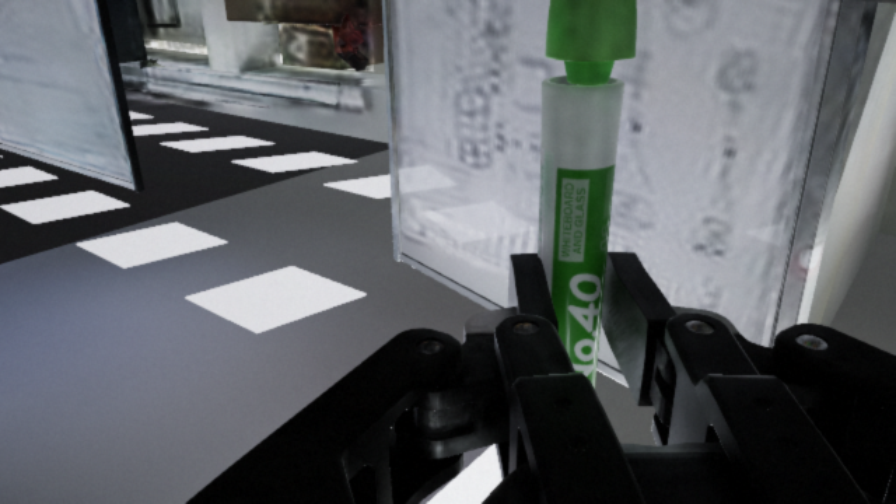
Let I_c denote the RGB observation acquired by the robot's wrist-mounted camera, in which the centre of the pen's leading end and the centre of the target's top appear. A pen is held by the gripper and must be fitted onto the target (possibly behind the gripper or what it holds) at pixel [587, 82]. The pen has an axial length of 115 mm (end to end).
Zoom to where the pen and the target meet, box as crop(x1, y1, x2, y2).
crop(500, 40, 660, 200)
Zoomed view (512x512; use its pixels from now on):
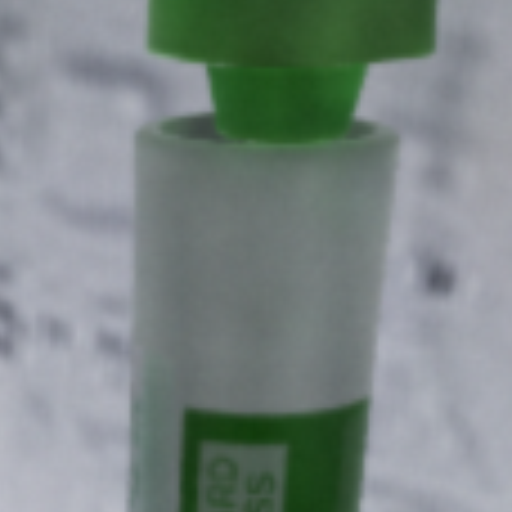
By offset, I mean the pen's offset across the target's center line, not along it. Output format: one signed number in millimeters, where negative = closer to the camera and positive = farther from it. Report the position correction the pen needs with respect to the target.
-6.7
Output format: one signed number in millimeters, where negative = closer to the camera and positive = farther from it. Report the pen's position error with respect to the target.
6.7
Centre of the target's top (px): [282, 135]
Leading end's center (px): [266, 127]
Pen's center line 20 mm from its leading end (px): [248, 404]
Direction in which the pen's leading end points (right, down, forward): [-0.02, -0.92, -0.39]
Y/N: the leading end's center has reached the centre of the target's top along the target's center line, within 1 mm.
Yes
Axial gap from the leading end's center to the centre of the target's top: 0.4 mm
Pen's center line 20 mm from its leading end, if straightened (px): [249, 404]
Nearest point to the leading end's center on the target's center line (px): [281, 142]
